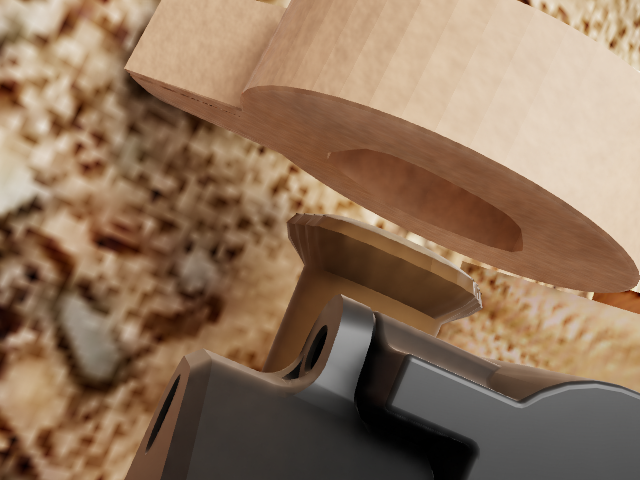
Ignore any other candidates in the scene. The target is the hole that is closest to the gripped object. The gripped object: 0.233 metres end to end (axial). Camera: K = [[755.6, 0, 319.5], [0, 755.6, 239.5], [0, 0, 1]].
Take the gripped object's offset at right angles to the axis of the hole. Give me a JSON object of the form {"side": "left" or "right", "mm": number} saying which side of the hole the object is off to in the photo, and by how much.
{"side": "left", "mm": 2.6}
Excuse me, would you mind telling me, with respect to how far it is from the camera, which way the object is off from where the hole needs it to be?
Too near the camera
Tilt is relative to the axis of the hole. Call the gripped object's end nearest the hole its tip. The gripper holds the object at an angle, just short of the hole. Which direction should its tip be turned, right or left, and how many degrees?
Right, 3 degrees
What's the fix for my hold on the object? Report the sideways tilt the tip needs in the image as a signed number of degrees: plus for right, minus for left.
3°
